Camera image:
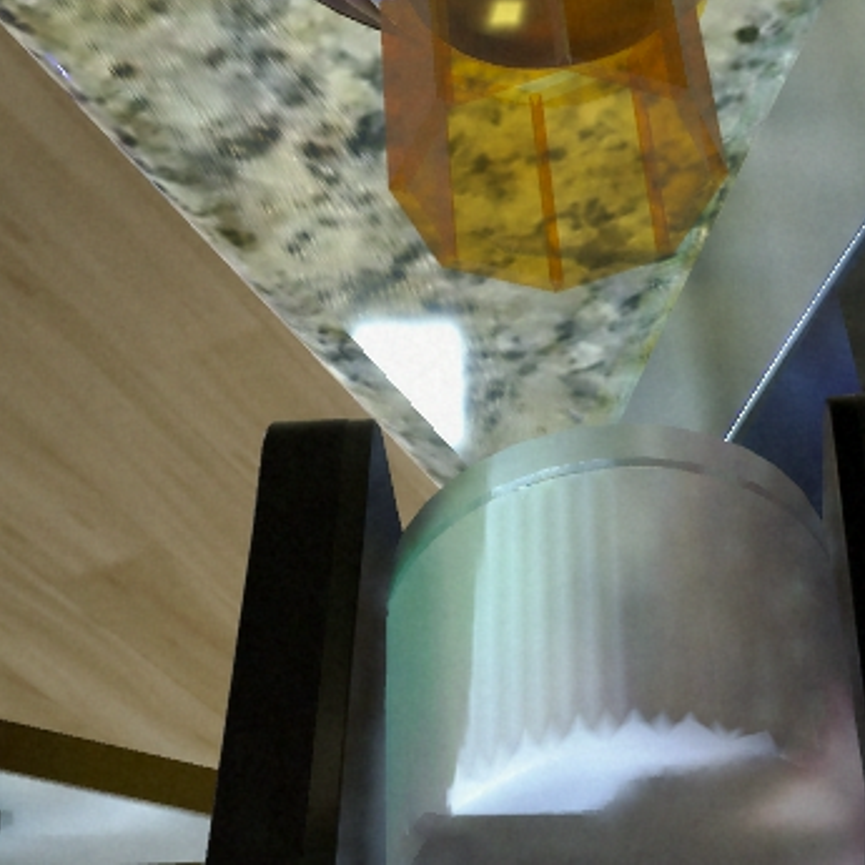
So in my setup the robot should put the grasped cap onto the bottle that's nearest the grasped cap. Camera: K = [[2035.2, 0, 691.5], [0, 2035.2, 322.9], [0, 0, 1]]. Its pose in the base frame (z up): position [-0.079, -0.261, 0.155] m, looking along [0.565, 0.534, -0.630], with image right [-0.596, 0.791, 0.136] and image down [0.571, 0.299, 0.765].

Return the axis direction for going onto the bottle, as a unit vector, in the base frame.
[0.00, 0.00, -1.00]
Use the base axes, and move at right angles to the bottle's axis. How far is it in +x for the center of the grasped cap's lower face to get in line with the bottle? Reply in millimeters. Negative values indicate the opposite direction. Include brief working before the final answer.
Move right ≈ 0.2 mm, along [-0.63, 0.77, 0.00]
Move away from the camera ≈ -5.8 mm, along [0.77, 0.63, 0.00]
x: 0.2 × -0.63 + -5.8 × 0.77 = -4.6 mm
So: -4.6
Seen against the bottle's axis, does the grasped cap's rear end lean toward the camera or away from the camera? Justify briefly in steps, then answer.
Leading end at (611, 586)
20 mm back along its center line: (638, 831)
If it were straight, that would be at (646, 859)
The difference has a component of 24.8 px toward the camera
At about 7.09 px/mm, that's 24.8 / 7.09 = 3.5 mm
Its rear end leans asin(3.5 / 20) = 10° that way, so its leading end points away from the camera
So: Toward
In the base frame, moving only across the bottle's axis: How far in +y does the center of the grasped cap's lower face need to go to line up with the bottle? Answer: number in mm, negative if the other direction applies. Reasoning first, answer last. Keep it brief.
Move right ≈ 0.2 mm, along [-0.63, 0.77, 0.00]
Move away from the camera ≈ -5.8 mm, along [0.77, 0.63, 0.00]
y: 0.2 × 0.77 + -5.8 × 0.63 = -3.5 mm
So: -3.5
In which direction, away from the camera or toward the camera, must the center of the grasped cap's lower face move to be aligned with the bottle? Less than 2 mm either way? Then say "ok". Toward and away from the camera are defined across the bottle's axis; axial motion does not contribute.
Toward
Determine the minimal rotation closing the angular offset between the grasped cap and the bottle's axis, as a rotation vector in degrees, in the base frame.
[-7, 7, 0]
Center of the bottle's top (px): (560, 182)
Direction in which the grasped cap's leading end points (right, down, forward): [-0.11, -0.64, 0.76]
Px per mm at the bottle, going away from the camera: 9.1
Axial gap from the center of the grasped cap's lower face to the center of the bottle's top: 32.7 mm
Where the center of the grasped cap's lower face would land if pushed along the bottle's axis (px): (564, 233)
